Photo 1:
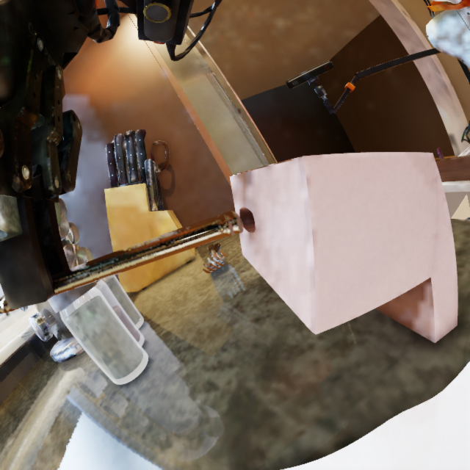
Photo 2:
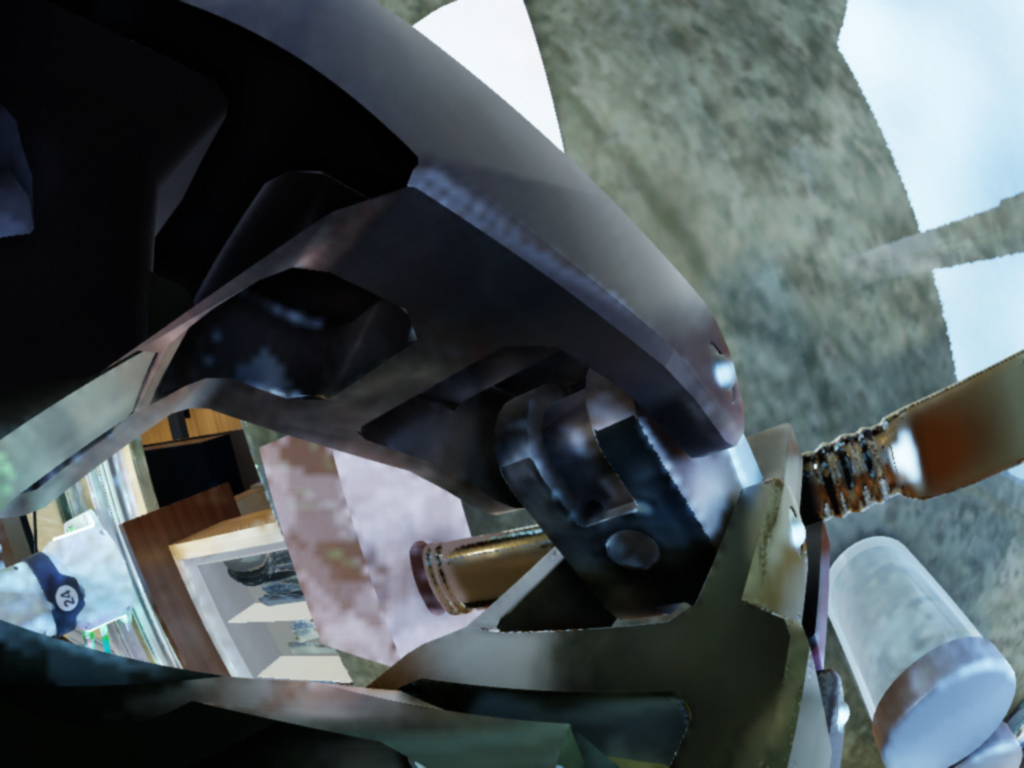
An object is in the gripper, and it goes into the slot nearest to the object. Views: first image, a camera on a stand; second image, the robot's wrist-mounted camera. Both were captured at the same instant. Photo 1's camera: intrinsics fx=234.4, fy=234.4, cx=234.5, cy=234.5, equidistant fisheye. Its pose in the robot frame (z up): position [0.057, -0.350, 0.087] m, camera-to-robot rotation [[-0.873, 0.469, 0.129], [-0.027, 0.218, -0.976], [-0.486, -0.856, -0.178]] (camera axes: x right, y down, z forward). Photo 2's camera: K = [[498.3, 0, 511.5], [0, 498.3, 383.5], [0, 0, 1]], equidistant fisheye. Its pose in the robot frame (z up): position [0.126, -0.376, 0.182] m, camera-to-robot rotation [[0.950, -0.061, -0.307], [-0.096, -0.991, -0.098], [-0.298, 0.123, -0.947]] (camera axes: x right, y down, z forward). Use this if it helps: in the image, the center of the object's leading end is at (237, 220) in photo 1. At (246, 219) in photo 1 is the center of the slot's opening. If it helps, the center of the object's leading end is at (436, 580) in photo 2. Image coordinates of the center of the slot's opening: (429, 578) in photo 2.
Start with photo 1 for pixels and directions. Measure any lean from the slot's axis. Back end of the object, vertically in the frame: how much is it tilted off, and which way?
7°, down
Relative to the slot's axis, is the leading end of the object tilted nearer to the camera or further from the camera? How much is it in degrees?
5 degrees further
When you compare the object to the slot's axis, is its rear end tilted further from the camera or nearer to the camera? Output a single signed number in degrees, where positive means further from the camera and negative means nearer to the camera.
-5
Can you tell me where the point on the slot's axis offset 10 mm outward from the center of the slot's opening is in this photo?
(221, 224)
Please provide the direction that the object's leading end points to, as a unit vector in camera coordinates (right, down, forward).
[0.91, -0.32, 0.25]
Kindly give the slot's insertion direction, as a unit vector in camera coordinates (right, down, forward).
[0.96, -0.20, 0.17]
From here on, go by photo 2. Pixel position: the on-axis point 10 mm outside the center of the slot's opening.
(453, 580)
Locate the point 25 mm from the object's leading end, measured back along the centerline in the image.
(508, 568)
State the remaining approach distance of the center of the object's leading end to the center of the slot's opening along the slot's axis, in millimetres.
3.4 mm
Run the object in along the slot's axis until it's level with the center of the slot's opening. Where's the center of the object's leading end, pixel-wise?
(428, 580)
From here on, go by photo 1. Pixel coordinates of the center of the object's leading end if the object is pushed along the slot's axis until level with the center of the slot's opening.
(246, 218)
